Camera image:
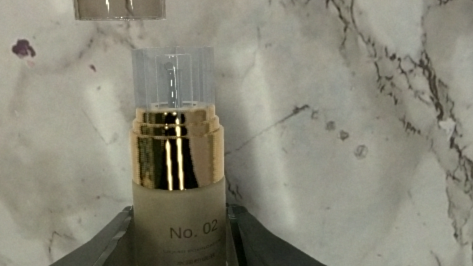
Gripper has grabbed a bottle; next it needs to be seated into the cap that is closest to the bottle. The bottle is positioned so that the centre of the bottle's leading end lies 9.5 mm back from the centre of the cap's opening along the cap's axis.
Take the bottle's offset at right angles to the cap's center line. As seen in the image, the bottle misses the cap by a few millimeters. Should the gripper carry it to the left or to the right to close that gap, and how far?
To the left, 18 mm
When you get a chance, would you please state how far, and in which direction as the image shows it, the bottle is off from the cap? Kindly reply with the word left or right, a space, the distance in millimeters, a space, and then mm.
right 18 mm
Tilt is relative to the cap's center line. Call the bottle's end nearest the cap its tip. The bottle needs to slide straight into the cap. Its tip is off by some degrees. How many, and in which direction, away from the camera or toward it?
5 degrees, away from the camera.
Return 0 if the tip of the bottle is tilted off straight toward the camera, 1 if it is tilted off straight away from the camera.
1
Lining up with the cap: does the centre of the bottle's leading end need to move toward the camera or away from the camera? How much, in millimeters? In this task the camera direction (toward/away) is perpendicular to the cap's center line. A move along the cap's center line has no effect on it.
Can't tell exactly from this view: somewhere between 6 mm away and 29 mm away. A closer look or another angle would help.
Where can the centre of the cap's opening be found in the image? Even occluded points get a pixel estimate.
(121, 20)
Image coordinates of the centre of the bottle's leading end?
(172, 47)
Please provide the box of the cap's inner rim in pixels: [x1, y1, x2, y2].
[78, 18, 163, 21]
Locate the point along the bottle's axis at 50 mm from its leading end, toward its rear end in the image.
(178, 187)
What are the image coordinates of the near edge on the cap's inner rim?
(118, 19)
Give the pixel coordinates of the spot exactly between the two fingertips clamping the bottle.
(179, 203)
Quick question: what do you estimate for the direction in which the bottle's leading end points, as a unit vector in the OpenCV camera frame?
[-0.03, -0.97, -0.22]
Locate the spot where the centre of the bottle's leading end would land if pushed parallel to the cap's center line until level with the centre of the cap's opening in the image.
(171, 18)
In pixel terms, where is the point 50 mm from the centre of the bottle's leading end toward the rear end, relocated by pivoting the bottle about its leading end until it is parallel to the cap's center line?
(176, 183)
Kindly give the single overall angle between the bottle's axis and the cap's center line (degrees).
5 degrees
